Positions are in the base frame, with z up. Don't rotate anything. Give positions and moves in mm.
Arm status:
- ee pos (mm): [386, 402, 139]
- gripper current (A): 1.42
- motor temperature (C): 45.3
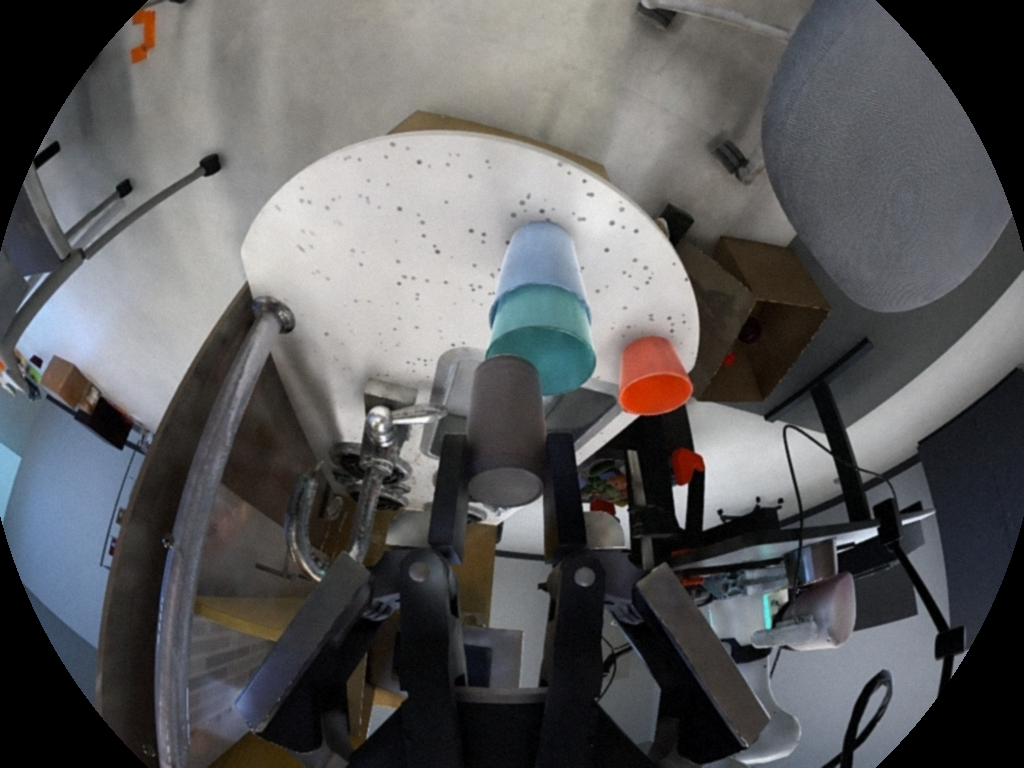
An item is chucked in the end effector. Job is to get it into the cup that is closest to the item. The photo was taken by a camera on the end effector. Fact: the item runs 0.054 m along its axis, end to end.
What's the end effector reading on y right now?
402

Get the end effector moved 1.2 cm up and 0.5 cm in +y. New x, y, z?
[386, 407, 151]

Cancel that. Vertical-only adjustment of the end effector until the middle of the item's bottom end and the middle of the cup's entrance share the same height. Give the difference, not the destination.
[0, 0, -10]
